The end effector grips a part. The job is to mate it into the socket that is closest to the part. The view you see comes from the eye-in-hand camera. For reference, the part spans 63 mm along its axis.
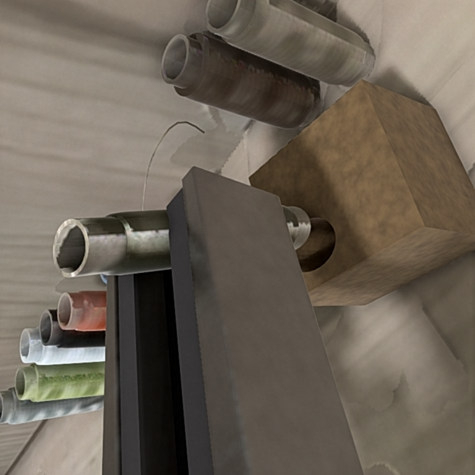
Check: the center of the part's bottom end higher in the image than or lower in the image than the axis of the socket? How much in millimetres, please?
higher, 3.6 mm
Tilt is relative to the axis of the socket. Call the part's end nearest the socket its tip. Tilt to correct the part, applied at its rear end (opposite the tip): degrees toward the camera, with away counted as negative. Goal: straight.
-4.3°
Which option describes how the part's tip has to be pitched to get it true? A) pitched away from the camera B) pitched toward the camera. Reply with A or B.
B
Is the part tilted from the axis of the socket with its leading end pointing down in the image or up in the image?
up
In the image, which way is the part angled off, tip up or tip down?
Tip up
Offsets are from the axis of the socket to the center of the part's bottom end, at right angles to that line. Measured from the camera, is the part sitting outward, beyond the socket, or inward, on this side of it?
Outward
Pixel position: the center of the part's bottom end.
[289, 229]
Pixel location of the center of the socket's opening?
[309, 245]
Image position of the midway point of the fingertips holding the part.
[189, 245]
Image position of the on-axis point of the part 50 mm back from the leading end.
[127, 244]
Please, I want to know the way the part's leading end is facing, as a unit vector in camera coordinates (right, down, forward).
[0.72, -0.07, 0.69]
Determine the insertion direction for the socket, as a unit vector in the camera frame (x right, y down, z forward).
[0.77, 0.07, 0.64]
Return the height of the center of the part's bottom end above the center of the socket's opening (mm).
3.2 mm
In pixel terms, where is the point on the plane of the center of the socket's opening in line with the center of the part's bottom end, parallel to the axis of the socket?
[297, 230]
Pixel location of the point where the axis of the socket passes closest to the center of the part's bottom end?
[300, 244]
